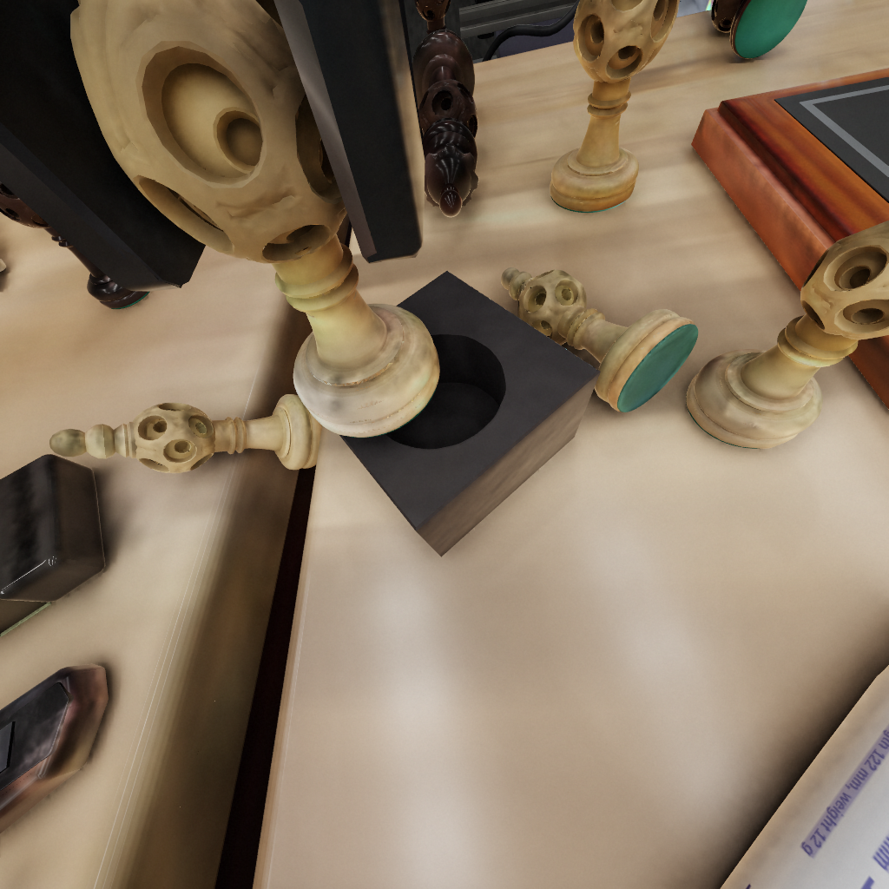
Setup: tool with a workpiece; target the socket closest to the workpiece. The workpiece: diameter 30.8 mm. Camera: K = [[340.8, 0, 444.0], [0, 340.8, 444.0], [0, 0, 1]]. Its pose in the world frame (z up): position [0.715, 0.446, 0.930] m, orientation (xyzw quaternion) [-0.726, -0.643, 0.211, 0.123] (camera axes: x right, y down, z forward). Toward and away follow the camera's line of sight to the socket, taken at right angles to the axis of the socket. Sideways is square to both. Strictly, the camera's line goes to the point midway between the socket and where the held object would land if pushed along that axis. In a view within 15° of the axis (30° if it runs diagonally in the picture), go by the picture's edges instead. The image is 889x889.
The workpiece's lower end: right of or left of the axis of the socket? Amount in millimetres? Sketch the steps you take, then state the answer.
Lower end at x=373, y=380, socket at x=434, y=386
Gap along the axis ≈ 5.7 mm
Pushed straight in, it lands at x=381, y=394
Its miss has a component of 52.4 px left
Scale that way ≈ 4.16 px/mm
Offset = 52.4 / 4.16 = 12.6 mm
Final answer: 12.6 mm left
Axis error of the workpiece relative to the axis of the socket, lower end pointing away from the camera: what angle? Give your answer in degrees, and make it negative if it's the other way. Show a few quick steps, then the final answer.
If it were straight, the workpiece would be seen about 42° from end-on
It's seen about 43° from end-on
Its upper end leans 43 - 42 = 1° farther from the camera, so its lower end points closer to the camera
Final answer: -1
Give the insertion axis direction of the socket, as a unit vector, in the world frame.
[0.00, 0.00, -1.00]
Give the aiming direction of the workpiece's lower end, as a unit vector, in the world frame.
[0.01, 0.00, -1.00]
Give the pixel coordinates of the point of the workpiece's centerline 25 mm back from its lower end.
x=323, y=285
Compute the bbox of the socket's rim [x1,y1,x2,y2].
[368, 334, 505, 448]
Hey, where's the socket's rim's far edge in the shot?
x=413, y=339
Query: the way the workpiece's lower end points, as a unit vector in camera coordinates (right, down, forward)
[0.15, 0.46, 0.88]
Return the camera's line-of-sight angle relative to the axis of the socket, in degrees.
38
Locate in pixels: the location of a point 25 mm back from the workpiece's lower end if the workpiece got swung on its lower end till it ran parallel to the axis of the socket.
x=323, y=286
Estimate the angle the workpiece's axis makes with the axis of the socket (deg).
0
